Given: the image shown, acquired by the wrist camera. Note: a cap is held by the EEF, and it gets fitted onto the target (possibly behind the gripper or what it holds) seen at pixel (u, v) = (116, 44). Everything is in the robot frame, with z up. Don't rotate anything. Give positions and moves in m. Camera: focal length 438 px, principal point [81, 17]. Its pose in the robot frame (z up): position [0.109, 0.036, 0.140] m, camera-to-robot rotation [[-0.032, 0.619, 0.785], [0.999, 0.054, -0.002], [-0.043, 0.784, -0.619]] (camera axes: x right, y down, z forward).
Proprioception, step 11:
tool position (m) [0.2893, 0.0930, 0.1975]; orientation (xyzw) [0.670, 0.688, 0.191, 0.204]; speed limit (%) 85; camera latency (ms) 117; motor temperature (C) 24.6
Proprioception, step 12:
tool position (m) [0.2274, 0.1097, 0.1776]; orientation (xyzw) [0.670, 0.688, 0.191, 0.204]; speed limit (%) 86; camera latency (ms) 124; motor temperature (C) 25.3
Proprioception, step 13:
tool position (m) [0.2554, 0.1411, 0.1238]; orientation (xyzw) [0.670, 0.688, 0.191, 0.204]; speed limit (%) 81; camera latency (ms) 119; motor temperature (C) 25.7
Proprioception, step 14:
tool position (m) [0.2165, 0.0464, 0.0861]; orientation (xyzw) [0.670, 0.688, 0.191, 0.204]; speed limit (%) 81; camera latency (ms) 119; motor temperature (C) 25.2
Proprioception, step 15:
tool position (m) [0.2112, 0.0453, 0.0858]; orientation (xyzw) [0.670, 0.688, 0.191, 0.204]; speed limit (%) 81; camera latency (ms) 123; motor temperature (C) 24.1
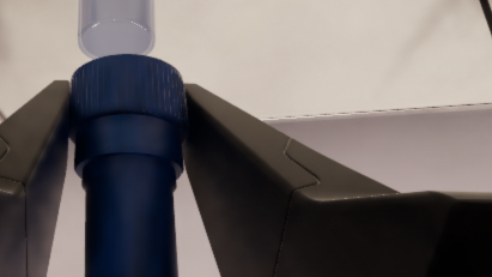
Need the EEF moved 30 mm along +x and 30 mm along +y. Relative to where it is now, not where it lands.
[0.0300, 0.0300, 0.0000]

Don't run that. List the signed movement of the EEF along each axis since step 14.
[-0.0053, -0.0011, -0.0003]
